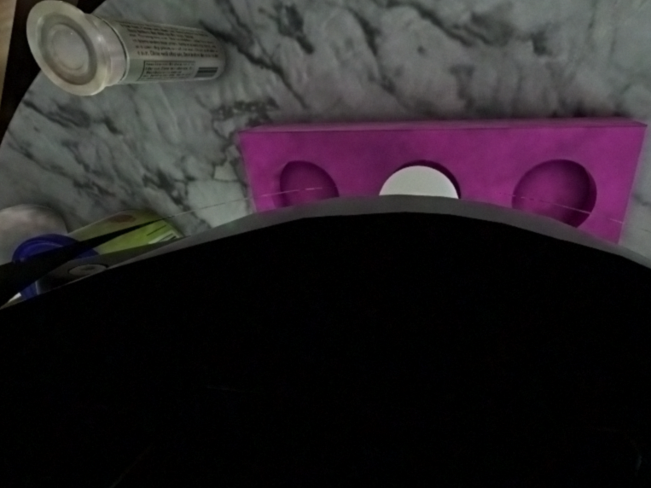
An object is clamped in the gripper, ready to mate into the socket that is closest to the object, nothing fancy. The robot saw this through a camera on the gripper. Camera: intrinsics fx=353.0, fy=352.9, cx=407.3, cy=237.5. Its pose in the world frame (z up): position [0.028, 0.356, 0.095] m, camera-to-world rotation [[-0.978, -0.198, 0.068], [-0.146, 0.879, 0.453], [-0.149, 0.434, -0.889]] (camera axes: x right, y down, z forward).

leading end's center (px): (418, 205)
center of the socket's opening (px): (422, 197)
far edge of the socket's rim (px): (411, 230)
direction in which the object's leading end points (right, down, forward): [0.05, -0.44, 0.90]
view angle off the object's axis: 21°
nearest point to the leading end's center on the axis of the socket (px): (418, 208)
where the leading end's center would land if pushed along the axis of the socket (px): (421, 194)
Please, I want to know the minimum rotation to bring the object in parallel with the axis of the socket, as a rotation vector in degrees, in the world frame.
[-1, 6, 0]
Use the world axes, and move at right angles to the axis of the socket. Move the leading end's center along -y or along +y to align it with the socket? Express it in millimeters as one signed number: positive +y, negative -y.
1.8
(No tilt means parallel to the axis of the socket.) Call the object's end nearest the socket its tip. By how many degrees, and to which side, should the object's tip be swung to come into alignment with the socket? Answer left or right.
6 degrees, right
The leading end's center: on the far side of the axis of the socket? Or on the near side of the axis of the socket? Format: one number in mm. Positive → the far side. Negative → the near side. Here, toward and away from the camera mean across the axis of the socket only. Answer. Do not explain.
-1.7
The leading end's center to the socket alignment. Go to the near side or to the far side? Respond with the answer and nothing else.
far side
